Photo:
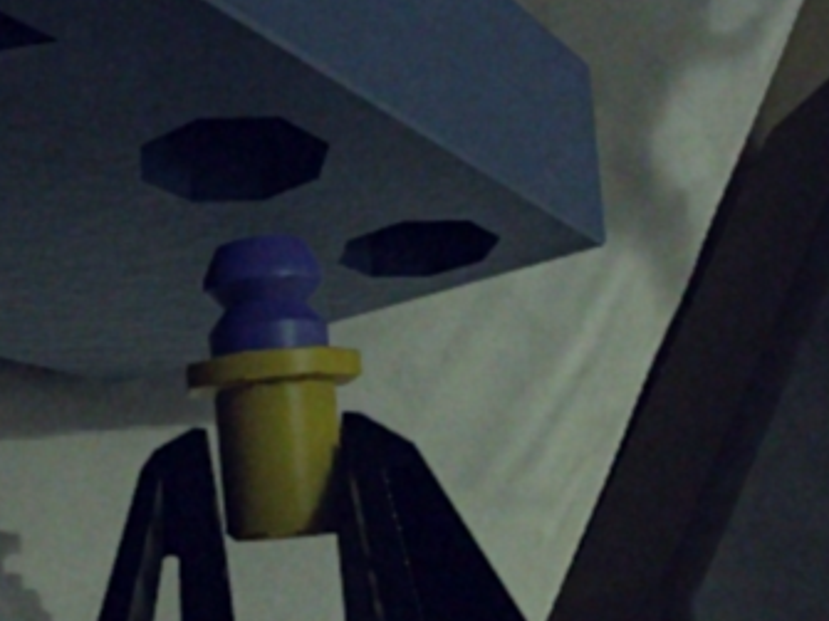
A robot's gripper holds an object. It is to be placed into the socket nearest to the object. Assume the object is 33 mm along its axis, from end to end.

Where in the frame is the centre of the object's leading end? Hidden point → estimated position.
(259, 246)
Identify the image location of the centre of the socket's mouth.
(232, 163)
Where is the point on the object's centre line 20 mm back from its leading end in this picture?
(275, 422)
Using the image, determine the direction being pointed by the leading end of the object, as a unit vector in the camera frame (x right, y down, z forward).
[-0.09, -1.00, 0.03]
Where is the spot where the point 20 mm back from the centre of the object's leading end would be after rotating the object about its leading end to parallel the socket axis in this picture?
(266, 419)
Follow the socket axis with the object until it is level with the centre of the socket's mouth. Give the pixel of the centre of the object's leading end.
(257, 187)
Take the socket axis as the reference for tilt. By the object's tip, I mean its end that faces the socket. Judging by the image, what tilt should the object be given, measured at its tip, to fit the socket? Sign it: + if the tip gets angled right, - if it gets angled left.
3°
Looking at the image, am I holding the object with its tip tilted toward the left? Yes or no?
Yes
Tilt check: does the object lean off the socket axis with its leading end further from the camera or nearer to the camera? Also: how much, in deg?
Nearer, 8°
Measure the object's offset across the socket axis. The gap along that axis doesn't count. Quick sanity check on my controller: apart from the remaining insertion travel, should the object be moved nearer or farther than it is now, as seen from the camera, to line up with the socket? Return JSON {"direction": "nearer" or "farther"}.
{"direction": "nearer"}
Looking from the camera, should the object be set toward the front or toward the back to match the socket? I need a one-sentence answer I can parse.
It should be set toward the front.
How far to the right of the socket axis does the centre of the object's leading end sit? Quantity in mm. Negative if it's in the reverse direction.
2.7
